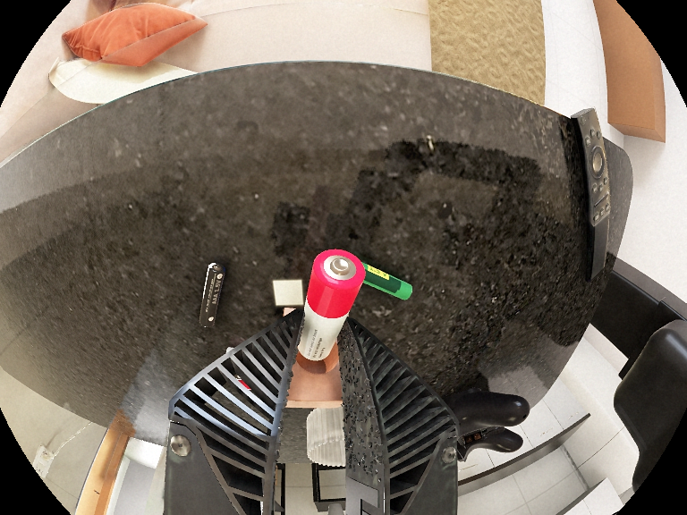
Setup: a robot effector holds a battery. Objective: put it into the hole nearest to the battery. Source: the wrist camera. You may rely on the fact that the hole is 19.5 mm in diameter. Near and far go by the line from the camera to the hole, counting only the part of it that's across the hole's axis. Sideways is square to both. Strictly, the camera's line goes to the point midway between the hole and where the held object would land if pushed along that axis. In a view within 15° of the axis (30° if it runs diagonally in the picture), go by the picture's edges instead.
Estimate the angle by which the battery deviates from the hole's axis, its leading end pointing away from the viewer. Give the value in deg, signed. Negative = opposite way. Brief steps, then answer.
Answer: Leading end at (314, 345)
50 mm back along its center line: (340, 264)
If it were straight, that would be at (345, 281)
The difference has a component of 13.1 px away from the viewer
At about 3.11 px/mm, that's 13.1 / 3.11 = 4.2 mm
Its back end leans asin(4.2 / 50) = 5° that way, so its leading end points toward the viewer
Final answer: -5
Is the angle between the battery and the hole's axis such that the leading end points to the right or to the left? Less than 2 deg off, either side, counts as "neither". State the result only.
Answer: right
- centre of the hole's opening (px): (317, 352)
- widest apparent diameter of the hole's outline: 46 px
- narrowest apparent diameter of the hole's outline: 42 px
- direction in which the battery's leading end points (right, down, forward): [-0.22, 0.69, 0.69]
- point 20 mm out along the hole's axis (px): (326, 336)
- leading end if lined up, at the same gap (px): (318, 349)
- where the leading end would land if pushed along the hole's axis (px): (313, 348)
